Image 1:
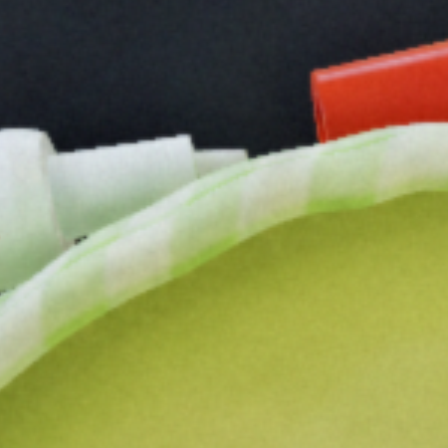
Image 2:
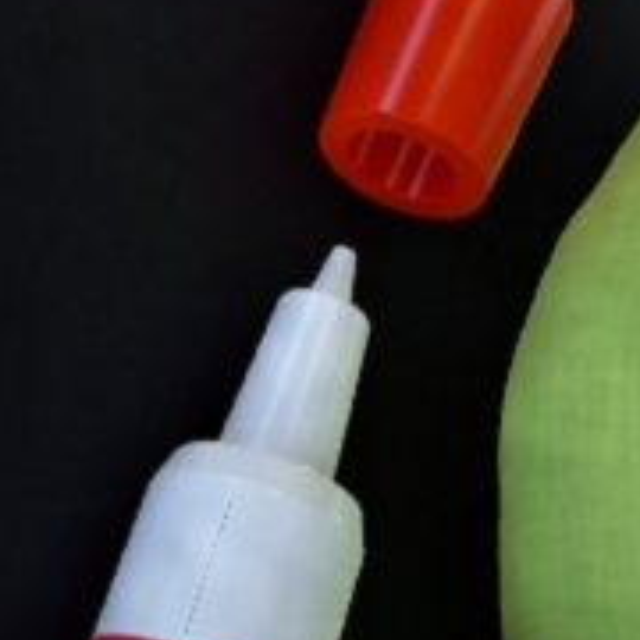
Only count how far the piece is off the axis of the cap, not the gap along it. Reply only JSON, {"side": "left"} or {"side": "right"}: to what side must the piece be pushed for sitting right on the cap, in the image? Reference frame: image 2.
{"side": "right"}

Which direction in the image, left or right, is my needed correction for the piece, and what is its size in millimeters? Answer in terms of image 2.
Right, 1.6 mm

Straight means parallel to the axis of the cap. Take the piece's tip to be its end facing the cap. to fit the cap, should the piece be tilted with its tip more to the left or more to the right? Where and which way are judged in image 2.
right

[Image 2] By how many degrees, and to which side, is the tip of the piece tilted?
4.8° to the left

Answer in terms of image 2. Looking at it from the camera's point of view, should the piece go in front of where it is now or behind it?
front

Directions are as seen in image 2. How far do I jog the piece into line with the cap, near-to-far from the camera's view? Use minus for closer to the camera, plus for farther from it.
-1.7 mm

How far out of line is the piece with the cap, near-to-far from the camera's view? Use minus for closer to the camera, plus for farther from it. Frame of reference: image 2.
+1.7 mm
